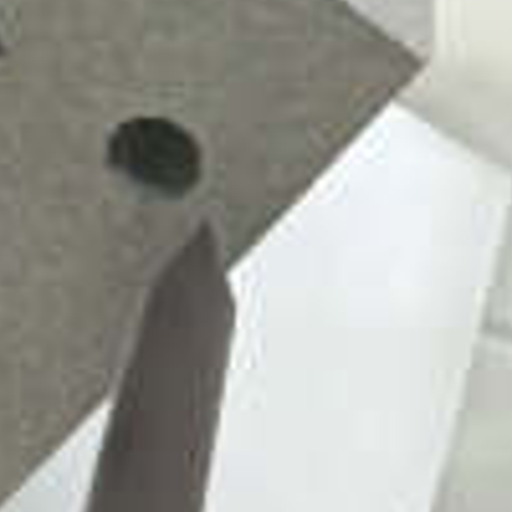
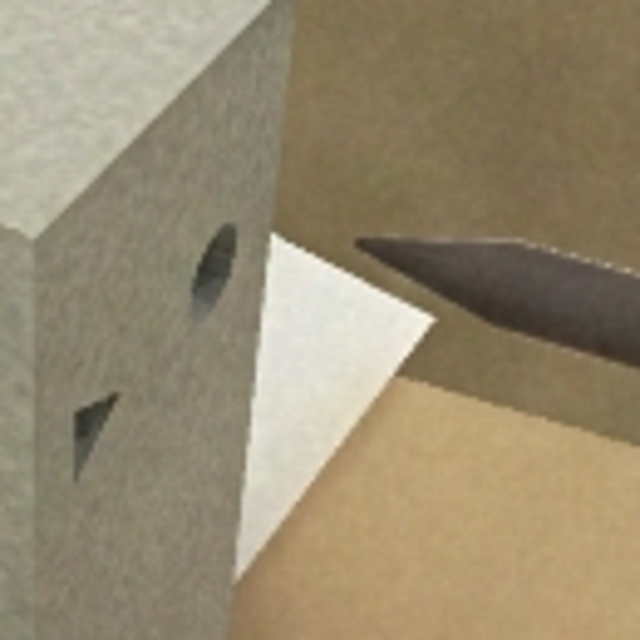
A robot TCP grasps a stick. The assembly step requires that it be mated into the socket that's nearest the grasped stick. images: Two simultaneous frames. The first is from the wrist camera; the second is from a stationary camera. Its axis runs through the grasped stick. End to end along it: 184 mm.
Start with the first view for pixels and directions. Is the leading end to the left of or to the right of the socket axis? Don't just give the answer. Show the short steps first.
Leading end at [207, 223], socket at [152, 159]
Gap along the axis ≈ 11.5 mm
Pushed straight in, it lands at [224, 161]
Its miss has a component of 69.2 px to the right
Scale that way ≈ 10.11 px/mm
Offset = 69.2 / 10.11 = 6.8 mm
Final answer: Right
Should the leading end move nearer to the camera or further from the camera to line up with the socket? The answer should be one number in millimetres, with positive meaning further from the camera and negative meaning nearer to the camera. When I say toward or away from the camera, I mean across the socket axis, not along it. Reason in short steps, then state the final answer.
The first view: leading end at [207, 223], socket at [152, 159]
The second view: leading end at [354, 241], socket at [213, 273]
Let g be the gap along the axis, d the offset away from the first view's camera, and s the offset to the right in the first view
s ≈ 6.8 mm
In the first view it looks 3.8 mm out along the axis: 0.52 g + 0.85 d - 0.04 s = 3.8
In the second view it looks 11.3 mm out along the axis: 0.95 g + 0.27 d + 0.14 s = 11.3
Solving: g = 11.5 mm, d = -2.3 mm
Final answer: 2.3
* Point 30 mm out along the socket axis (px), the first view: [86, 339]
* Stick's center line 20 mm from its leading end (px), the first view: [180, 347]
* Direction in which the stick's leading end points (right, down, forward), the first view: [0.17, -0.48, 0.86]
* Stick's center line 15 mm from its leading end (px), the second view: [508, 285]
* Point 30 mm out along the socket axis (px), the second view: [516, 383]
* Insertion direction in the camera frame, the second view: [-0.93, -0.30, 0.23]
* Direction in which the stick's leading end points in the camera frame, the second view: [-0.94, -0.24, 0.26]
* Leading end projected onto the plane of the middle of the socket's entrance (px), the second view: [243, 202]
